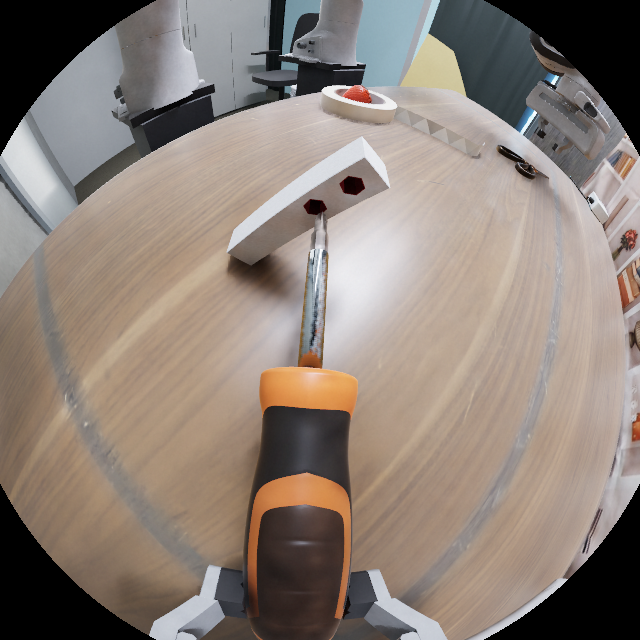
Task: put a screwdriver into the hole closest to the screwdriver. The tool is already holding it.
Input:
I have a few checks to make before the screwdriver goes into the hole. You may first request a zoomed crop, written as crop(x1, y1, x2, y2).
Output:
crop(280, 180, 380, 280)
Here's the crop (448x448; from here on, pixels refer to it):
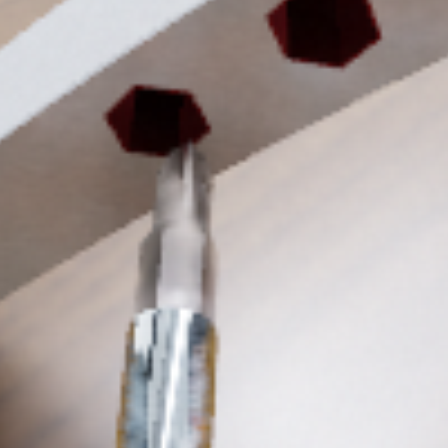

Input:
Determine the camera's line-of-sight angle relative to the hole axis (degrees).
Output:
42

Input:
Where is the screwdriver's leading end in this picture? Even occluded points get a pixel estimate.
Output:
(188, 149)

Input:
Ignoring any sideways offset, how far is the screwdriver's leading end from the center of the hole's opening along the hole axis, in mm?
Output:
4 mm

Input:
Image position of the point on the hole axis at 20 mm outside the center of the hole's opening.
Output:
(143, 262)

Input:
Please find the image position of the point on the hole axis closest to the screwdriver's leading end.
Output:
(155, 145)

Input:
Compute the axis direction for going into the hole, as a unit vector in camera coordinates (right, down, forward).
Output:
[0.06, -0.93, 0.37]

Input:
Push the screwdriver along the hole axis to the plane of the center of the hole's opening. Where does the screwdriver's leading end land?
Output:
(189, 126)

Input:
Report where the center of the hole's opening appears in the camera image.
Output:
(157, 122)

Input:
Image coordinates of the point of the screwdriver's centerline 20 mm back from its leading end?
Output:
(176, 296)

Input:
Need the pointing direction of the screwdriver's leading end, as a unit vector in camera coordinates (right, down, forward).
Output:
[0.06, -0.93, 0.37]

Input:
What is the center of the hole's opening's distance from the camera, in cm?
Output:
12.1 cm
